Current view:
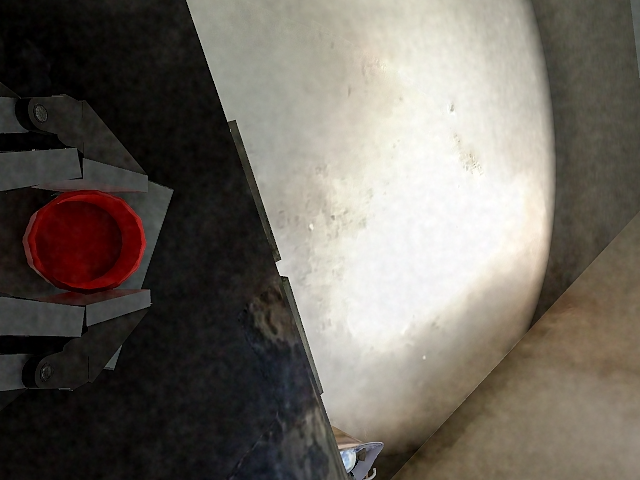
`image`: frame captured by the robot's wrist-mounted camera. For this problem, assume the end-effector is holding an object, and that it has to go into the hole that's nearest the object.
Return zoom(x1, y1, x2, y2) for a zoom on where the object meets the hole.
zoom(0, 120, 230, 350)
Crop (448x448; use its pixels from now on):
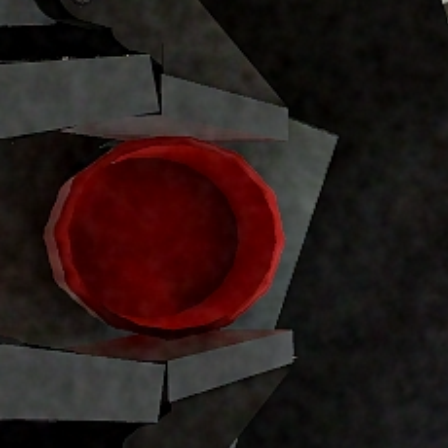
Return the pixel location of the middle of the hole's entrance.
(159, 225)
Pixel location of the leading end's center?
(151, 238)
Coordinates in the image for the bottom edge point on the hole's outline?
(159, 316)
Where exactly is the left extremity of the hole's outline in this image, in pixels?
(49, 224)
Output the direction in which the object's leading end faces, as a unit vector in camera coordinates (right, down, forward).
[-0.62, 0.01, 0.79]
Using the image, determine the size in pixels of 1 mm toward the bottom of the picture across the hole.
4.9
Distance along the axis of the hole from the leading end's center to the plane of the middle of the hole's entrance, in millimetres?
Can't tell exactly from nearly end-on: roughly 0 to 17 mm. A look from the side would help.
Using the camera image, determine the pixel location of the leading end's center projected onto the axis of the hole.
(161, 225)
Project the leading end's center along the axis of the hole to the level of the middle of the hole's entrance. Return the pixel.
(149, 238)
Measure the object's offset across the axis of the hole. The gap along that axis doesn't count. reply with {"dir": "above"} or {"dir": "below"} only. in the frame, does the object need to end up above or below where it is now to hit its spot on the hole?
{"dir": "above"}
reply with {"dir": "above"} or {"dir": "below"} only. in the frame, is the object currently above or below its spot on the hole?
{"dir": "below"}
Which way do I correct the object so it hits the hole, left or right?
right
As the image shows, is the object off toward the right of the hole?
No
